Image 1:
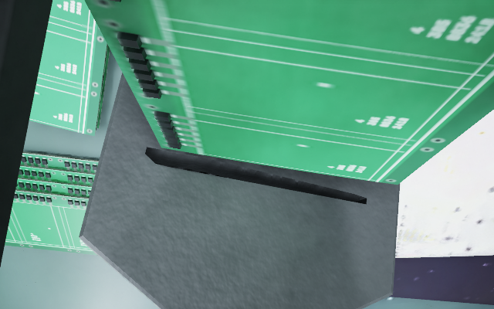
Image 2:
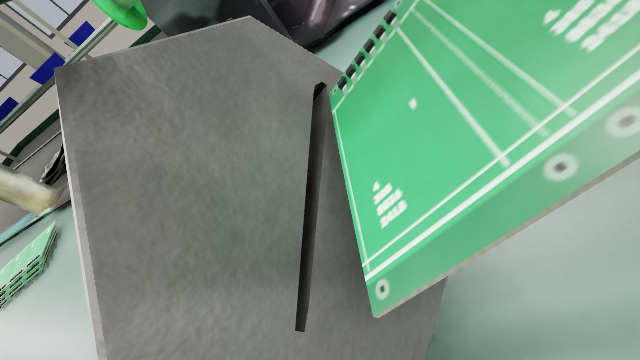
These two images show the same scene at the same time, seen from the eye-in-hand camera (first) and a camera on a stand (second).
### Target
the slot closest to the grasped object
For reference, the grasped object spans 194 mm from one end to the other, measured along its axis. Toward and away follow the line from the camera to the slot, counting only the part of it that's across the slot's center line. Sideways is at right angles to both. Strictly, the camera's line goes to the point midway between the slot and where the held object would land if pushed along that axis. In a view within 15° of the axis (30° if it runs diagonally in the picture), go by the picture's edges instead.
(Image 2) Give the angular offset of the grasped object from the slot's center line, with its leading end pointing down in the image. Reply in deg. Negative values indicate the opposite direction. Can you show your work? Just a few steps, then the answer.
Leading end at (344, 165)
30 mm back along its center line: (426, 72)
If it were straight, that would be at (434, 92)
The difference has a component of 20.8 px up in the image
At about 4.88 px/mm, that's 20.8 / 4.88 = 4.3 mm
Its tail end leans asin(4.3 / 30) = 8° that way, so its leading end points down in the image
So: 8
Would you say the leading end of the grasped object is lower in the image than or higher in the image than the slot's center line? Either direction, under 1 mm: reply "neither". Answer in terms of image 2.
Lower
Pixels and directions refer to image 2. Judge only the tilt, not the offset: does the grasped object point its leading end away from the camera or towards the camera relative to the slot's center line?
Towards
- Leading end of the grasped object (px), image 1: (278, 164)
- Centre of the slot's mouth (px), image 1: (262, 176)
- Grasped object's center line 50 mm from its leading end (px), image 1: (293, 103)
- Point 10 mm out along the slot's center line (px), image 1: (270, 170)
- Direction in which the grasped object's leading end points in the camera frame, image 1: [-0.01, 0.31, 0.95]
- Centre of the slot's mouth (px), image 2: (315, 175)
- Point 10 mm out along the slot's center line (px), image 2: (334, 158)
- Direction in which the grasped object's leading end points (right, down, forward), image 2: [-0.55, 0.64, 0.54]
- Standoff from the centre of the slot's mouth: 11.1 mm
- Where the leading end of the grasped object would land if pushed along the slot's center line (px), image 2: (321, 183)
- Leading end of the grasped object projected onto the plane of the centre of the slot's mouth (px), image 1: (268, 171)
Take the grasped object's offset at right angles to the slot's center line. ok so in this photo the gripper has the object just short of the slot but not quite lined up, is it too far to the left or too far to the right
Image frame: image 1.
too far to the right
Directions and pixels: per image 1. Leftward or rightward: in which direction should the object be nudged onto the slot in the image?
Leftward
